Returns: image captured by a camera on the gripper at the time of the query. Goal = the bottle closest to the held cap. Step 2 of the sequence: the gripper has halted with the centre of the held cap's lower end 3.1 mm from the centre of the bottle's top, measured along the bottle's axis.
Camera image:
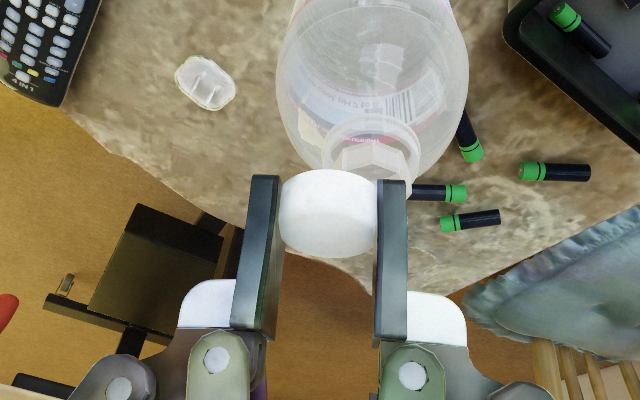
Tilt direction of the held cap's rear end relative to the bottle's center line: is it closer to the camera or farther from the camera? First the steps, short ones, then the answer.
Leading end at (330,200)
10 mm back along its center line: (328,233)
If it were straight, that would be at (328,229)
The difference has a component of 5.1 px farther from the camera
At about 2.65 px/mm, that's 5.1 / 2.65 = 1.9 mm
Its rear end leans asin(1.9 / 10) = 11° that way, so its leading end points closer to the camera
Answer: Farther

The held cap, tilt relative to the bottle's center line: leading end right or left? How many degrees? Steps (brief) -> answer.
Leading end at (330,200)
10 mm back along its center line: (328,233)
If it were straight, that would be at (328,229)
The difference has a component of 0.3 px left
At about 4.06 px/mm, that's 0.3 / 4.06 = 0.1 mm
Its rear end leans asin(0.1 / 10) = 1° that way, so its leading end points right
Answer: 1 deg right

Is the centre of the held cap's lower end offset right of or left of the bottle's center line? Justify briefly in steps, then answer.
Leading end at (330,200), bottle at (370,190)
Gap along the axis ≈ 3.1 mm
Pushed straight on, it lands at (331,191)
Its miss has a component of 38.7 px left
Scale that way ≈ 3.81 px/mm
Offset = 38.7 / 3.81 = 10.2 mm
Answer: Left

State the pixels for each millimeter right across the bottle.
3.8
